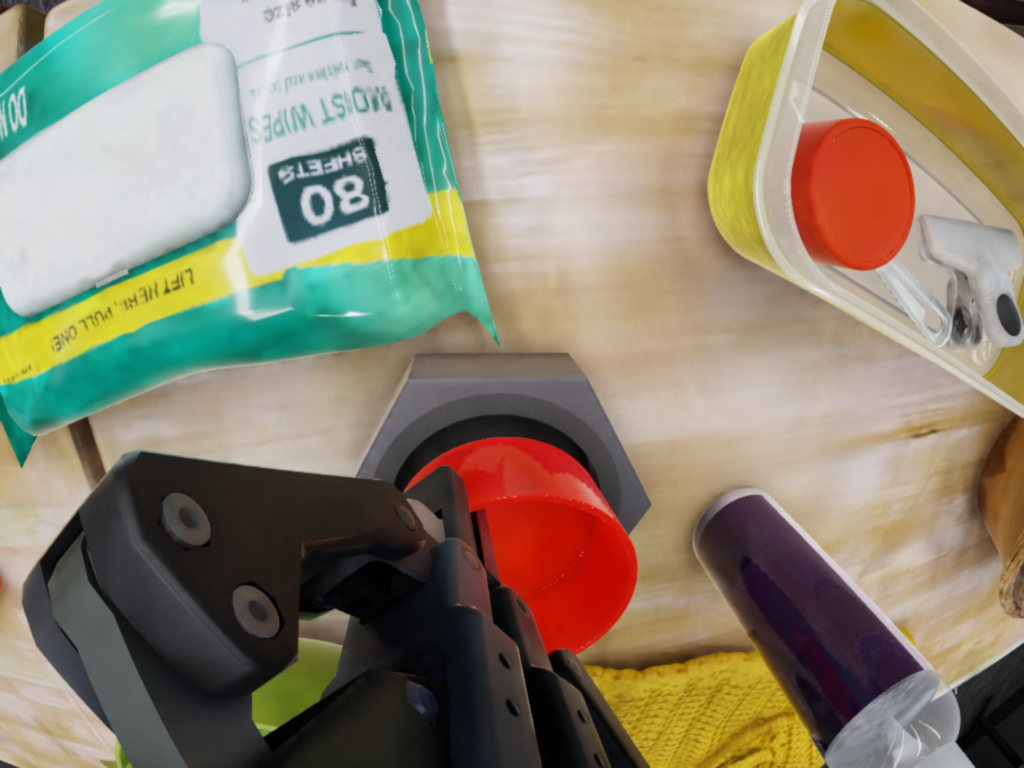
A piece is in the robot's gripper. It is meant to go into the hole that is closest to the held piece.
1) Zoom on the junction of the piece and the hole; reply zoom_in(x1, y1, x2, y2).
zoom_in(330, 170, 780, 620)
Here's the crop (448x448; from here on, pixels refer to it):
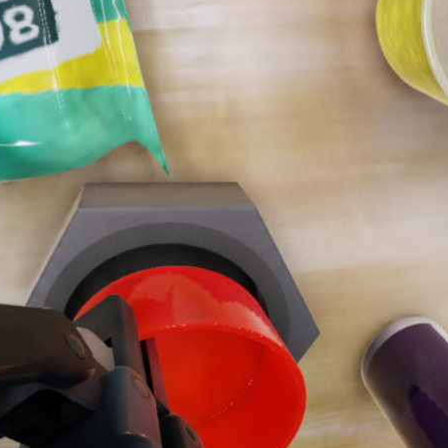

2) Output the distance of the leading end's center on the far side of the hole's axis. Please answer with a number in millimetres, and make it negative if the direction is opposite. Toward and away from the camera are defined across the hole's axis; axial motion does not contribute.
-3.5

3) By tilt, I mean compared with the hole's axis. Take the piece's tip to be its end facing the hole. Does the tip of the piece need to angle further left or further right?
Further right

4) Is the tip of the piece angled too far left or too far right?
Too far left

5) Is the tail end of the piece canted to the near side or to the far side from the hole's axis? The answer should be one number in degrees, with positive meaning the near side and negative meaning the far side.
-4
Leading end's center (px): (167, 355)
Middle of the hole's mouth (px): (166, 342)
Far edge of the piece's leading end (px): (176, 427)
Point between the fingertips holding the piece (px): (103, 335)
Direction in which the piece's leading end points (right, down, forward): [-0.17, -0.37, 0.91]
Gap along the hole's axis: 14.3 mm
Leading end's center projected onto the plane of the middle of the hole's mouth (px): (164, 334)
